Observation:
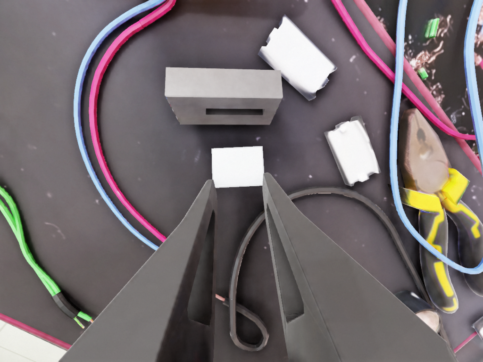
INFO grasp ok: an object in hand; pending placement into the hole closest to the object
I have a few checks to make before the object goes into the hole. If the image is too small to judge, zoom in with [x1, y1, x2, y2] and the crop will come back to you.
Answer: [160, 80, 280, 200]
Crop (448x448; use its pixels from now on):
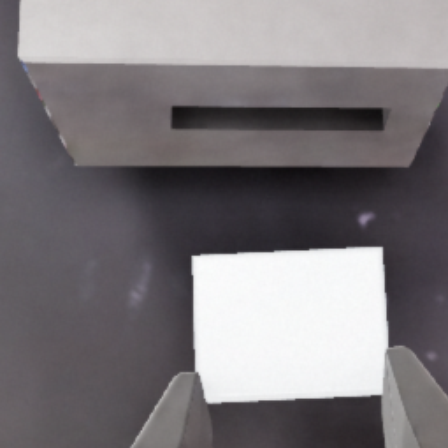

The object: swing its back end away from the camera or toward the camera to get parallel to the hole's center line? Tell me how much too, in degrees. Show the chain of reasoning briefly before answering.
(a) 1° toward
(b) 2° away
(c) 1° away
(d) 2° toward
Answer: Leading end at (287, 254)
20 mm back along its center line: (293, 389)
If it were straight, that would be at (291, 389)
The difference has a component of 0.8 px away from the camera
At about 1.15 px/mm, that's 0.8 / 1.15 = 0.7 mm
Its back end leans asin(0.7 / 20) = 2° that way, so its leading end points toward the camera
Answer: d

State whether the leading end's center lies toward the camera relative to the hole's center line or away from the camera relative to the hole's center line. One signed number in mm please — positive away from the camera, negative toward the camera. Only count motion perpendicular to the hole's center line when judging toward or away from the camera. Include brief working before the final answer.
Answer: Leading end at (287, 254), hole at (279, 119)
Gap along the axis ≈ 17.5 mm
Pushed straight in, it lands at (283, 143)
Its miss has a component of 24.2 px away from the camera
Scale that way ≈ 3.58 px/mm
Offset = 24.2 / 3.58 = 6.8 mm
Answer: 6.8

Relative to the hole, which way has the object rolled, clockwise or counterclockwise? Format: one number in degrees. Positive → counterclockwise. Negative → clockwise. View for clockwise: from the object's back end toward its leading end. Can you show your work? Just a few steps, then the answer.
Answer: Across its leading end, its midline runs from (194, 258) to (381, 249)
Matched to the hole, that would run from (192, 255) to (380, 252)
So it's rolled about 5° counterclockwise
Answer: 5

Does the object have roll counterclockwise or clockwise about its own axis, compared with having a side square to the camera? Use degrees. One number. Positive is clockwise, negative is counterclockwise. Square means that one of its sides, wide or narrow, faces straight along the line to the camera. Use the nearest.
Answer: -1

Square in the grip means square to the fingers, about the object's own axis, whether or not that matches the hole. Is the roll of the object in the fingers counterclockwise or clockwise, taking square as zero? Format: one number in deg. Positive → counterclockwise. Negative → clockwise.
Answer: 0
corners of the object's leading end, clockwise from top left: (192, 255), (382, 246), (380, 252), (195, 261)
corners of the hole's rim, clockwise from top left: (166, 106), (391, 108), (383, 130), (171, 129)
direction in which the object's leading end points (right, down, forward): [-0.05, -0.99, 0.14]
